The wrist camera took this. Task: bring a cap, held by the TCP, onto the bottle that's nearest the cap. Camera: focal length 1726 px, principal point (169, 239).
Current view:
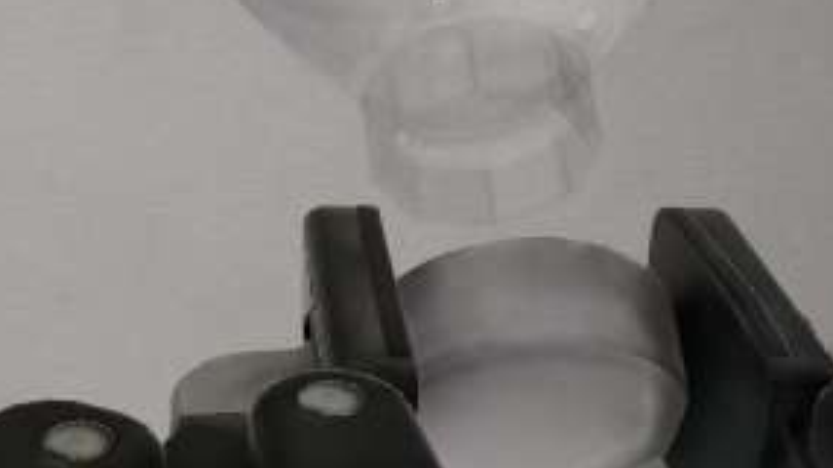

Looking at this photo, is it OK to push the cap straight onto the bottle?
Not yet. Shift the cap 2.6 mm to the far side. Then slide it straight on.
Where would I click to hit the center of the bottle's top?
(485, 161)
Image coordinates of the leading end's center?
(514, 323)
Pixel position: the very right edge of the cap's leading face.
(671, 303)
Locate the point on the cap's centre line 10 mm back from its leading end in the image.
(525, 412)
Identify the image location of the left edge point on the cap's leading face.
(362, 342)
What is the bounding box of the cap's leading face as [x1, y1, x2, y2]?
[361, 231, 671, 402]
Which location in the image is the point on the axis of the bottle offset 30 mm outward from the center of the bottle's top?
(524, 409)
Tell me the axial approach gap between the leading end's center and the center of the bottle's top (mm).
21.9 mm
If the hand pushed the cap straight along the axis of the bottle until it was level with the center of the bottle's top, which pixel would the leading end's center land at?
(486, 146)
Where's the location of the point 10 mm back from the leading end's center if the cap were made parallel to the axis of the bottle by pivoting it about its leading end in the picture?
(528, 413)
